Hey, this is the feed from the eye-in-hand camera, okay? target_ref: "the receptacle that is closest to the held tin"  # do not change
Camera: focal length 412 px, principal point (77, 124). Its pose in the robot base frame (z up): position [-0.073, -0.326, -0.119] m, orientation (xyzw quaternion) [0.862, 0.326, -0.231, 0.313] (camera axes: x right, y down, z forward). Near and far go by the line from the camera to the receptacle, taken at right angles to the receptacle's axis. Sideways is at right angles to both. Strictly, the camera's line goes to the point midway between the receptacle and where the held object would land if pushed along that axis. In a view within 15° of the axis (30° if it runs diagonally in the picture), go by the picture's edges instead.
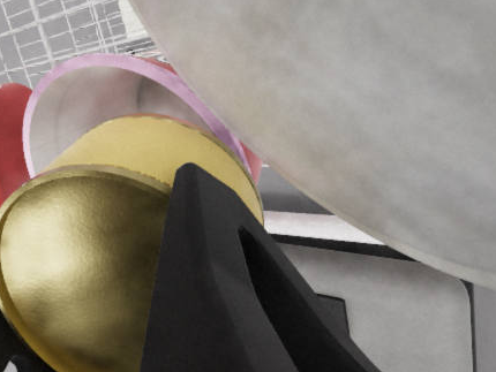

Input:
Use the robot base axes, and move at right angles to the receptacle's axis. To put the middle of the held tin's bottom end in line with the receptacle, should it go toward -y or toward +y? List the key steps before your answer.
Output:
Move to the right ≈ -13.9 mm, along [1.00, 0.03, 0.00]
Move further from the camera ≈ 15.4 mm, along [0.03, -1.00, 0.00]
y: -13.9 × 0.03 + 15.4 × -1.0 = -15.8 mm
So: -y
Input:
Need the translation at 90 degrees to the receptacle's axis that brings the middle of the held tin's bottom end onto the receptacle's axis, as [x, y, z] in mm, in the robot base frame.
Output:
[-13.5, -15.8, 0.0]
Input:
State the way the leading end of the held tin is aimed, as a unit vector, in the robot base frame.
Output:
[-0.11, -0.24, -0.96]
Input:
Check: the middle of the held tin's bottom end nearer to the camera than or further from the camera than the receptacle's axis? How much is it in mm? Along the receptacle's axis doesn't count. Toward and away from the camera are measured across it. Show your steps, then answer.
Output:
Leading end at (151, 211), receptacle at (118, 182)
Gap along the axis ≈ 13.8 mm
Pushed straight in, it lands at (171, 188)
Its miss has a component of 32.5 px nearer to the camera
Scale that way ≈ 2.11 px/mm
Offset = 32.5 / 2.11 = 15.4 mm
So: 15.4 mm nearer
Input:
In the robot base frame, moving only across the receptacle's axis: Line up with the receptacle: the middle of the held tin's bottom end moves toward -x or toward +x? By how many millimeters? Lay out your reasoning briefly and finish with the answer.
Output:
Move to the right ≈ -13.9 mm, along [1.00, 0.03, 0.00]
Move further from the camera ≈ 15.4 mm, along [0.03, -1.00, 0.00]
x: -13.9 × 1.0 + 15.4 × 0.03 = -13.4 mm
So: 13.4 mm -x
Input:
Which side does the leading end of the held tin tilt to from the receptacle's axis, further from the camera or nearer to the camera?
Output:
further
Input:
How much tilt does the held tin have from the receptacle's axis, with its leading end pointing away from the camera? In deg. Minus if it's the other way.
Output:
+14
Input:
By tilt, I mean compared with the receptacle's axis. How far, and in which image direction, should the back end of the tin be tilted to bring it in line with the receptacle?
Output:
7° to the left
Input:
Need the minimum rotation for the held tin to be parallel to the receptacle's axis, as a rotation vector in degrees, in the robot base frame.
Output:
[14, -6, 0]
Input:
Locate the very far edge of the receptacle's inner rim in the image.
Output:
(71, 234)
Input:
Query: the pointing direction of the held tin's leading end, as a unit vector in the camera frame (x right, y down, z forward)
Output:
[0.40, -0.31, 0.86]
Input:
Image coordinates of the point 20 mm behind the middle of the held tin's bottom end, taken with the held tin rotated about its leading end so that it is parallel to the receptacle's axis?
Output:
(115, 251)
